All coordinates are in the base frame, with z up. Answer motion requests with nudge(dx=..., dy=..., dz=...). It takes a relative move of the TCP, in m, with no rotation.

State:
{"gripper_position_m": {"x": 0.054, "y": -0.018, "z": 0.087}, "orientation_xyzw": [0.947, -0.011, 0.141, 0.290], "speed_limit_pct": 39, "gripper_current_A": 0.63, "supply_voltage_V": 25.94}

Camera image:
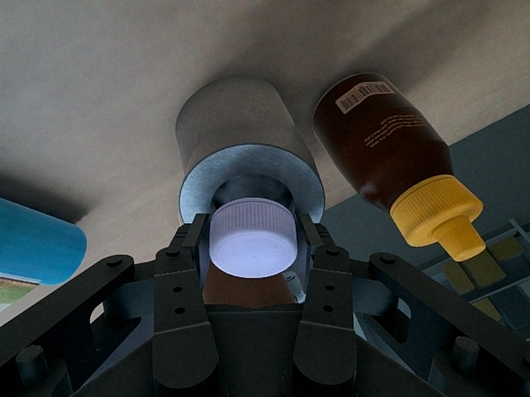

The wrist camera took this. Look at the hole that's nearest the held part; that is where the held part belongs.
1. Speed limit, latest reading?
39%
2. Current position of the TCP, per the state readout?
{"x": 0.054, "y": -0.018, "z": 0.087}
